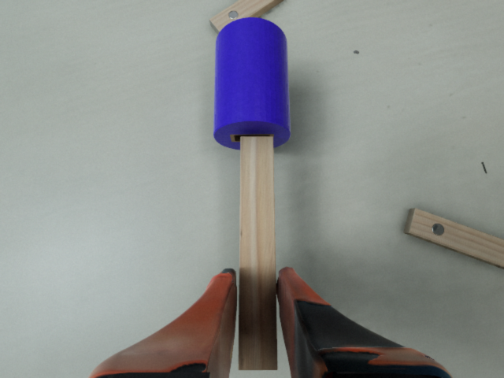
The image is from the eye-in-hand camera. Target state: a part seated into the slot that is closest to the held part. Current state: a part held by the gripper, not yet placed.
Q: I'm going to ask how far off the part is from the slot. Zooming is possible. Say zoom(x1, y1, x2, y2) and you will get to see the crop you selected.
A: zoom(160, 130, 330, 300)
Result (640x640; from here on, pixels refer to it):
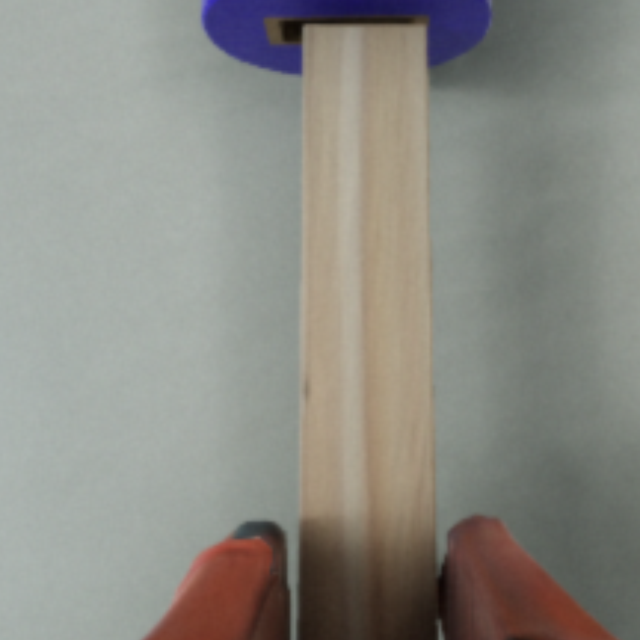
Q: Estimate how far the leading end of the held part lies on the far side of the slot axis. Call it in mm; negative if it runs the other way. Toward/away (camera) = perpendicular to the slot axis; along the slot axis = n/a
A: -6.4
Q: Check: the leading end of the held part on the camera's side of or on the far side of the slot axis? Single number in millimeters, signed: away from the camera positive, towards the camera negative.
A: -6.4
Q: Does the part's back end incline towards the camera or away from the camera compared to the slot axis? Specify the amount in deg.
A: towards, 1 deg
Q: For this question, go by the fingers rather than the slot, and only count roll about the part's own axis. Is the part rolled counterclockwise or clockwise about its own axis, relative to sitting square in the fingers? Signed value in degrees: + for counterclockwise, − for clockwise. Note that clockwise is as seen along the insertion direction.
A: 1
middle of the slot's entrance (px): (346, 30)
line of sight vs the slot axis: 68 deg
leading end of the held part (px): (365, 31)
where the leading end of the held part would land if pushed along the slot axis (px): (364, 13)
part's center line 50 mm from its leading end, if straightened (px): (369, 394)
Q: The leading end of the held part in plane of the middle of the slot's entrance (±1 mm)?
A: no
